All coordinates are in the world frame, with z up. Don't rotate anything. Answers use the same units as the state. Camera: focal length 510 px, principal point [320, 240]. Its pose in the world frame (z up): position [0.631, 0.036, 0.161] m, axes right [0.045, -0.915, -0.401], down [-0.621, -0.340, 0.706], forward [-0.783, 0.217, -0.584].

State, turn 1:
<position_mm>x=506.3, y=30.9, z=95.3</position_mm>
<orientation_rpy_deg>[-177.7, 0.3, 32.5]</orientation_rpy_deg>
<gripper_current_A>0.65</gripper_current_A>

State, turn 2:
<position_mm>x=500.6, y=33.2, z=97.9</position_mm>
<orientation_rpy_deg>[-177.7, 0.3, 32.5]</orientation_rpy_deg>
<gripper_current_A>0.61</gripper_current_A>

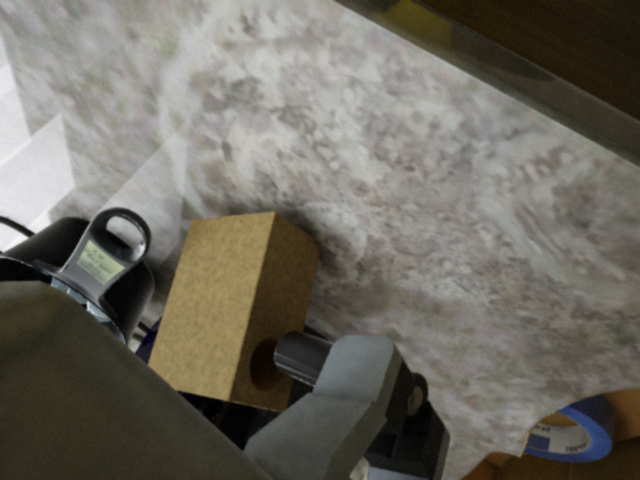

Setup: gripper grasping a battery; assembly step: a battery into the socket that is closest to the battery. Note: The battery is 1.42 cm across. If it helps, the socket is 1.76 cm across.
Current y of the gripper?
33.2 mm

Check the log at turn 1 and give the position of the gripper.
x=506.3, y=30.9, z=95.3

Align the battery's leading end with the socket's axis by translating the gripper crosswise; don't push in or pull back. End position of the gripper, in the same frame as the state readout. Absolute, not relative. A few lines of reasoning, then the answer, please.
Now at x=500.6, y=33.2, z=97.9
Move by x=-1.9, y=-1.2, z=4.8
x: 500.6 - 1.9 = 498.7
y: 33.2 - 1.2 = 32.0
z: 97.9 + 4.8 = 102.7
So: x=498.7, y=32.0, z=102.7

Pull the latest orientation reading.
[-177.7, 0.3, 32.5]
